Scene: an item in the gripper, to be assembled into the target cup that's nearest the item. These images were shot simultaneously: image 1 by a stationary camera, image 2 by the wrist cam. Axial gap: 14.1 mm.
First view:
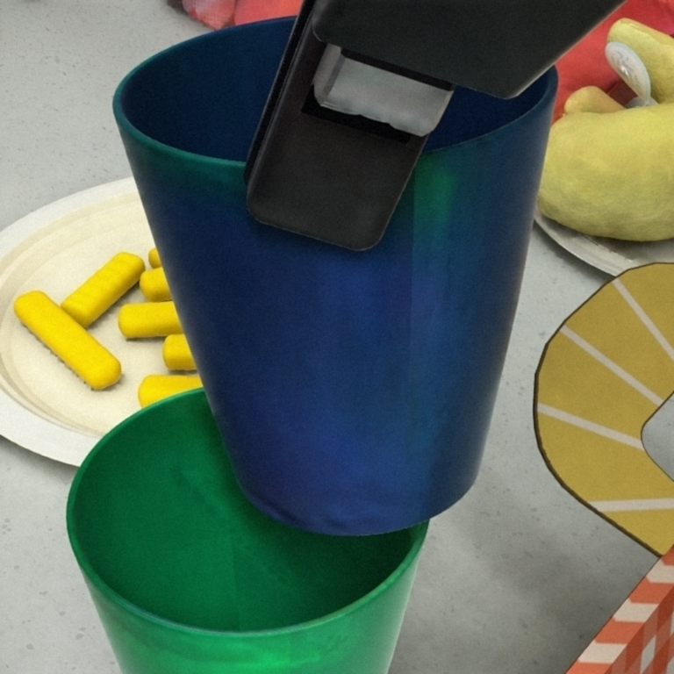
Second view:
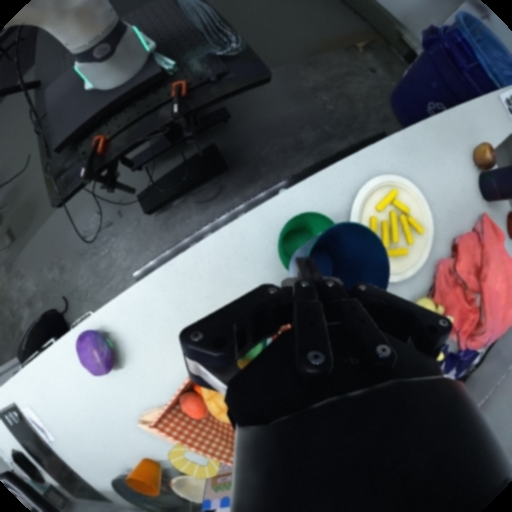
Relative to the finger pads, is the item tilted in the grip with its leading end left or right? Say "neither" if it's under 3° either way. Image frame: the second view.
Left
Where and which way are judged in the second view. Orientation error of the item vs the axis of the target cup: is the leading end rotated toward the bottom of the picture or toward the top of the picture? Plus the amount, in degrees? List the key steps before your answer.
Leading end at (311, 268)
50 mm back along its center line: (332, 270)
If it were straight, that would be at (326, 274)
The difference has a component of 5.0 px toward the top of the picture
At about 1.14 px/mm, that's 5.0 / 1.14 = 4.4 mm
Its back end leans asin(4.4 / 50) = 5° that way, so its leading end points toward the bottom of the picture
So: Down, 5°
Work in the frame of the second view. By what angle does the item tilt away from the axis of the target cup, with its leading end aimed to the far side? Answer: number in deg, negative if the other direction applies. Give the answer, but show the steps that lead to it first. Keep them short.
If it were straight, the item would be seen about 17° from end-on
It's seen about 22° from end-on
Its back end leans 22 - 17 = 5° to the far side, so its leading end points to the near side
So: -5
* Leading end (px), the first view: (358, 459)
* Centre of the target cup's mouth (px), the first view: (249, 494)
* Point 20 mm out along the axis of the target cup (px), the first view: (245, 424)
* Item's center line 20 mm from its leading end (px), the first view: (353, 378)
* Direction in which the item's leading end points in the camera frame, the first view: [0.06, 0.86, 0.51]
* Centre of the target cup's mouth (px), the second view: (312, 246)
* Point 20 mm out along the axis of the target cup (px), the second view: (316, 246)
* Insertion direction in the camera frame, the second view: [-0.03, -0.06, 1.00]
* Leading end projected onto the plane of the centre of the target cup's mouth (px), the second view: (308, 266)
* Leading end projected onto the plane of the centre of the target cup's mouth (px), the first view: (357, 508)
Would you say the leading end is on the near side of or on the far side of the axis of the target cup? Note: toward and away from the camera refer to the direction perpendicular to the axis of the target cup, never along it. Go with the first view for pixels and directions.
Near side
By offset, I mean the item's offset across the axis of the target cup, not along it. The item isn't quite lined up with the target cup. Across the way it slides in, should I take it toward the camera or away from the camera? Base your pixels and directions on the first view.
away
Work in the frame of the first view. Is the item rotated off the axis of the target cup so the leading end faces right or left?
Right
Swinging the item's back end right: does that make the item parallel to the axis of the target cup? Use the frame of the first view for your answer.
Yes
